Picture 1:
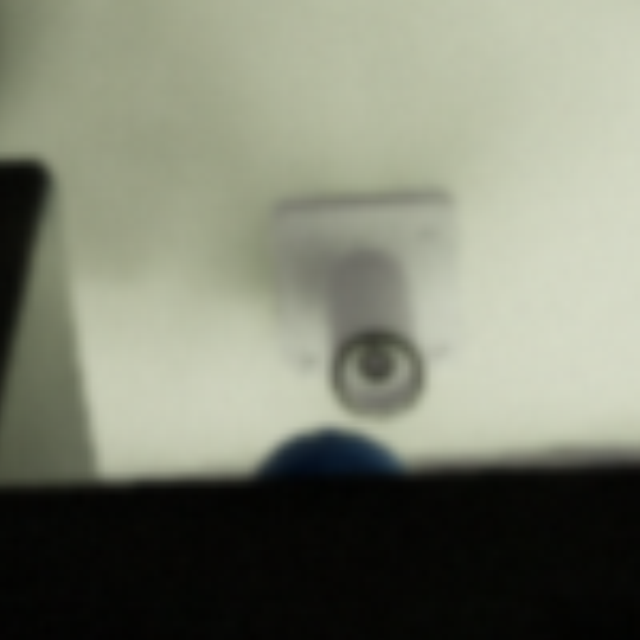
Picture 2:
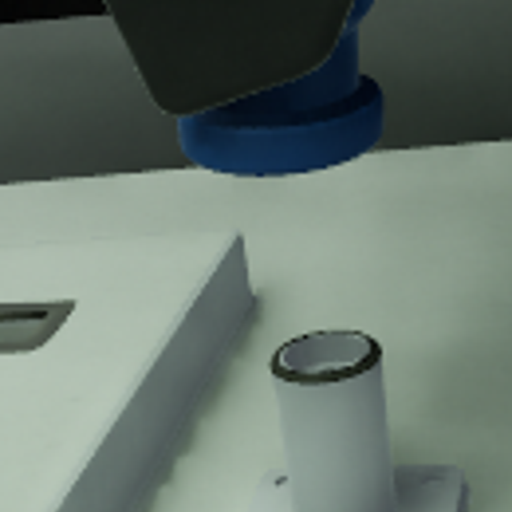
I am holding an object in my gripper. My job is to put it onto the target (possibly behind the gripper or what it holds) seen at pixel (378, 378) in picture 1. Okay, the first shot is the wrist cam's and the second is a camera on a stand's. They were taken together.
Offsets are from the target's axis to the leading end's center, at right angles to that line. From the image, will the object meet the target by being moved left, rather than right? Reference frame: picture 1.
No
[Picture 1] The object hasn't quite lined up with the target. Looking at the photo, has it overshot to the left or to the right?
It has overshot to the left.
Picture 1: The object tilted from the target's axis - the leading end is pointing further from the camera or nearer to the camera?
further
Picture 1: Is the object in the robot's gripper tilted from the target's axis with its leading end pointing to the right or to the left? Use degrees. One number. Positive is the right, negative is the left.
-1
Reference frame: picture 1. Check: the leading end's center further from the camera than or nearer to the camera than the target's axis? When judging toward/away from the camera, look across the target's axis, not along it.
further
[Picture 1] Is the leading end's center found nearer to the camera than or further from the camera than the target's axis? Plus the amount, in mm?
2.4 mm further
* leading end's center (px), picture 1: (331, 512)
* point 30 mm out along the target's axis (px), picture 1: (403, 617)
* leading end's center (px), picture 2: (281, 142)
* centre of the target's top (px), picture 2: (324, 351)
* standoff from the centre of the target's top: 14.4 mm
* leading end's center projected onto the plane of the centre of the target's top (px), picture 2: (305, 325)
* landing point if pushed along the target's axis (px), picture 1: (325, 407)
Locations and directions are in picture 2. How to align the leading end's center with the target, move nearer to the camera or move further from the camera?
nearer
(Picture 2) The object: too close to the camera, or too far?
Too far
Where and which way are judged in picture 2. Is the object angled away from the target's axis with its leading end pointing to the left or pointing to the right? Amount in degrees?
4° left
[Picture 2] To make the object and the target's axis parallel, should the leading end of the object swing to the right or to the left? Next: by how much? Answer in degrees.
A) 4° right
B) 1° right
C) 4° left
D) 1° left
A
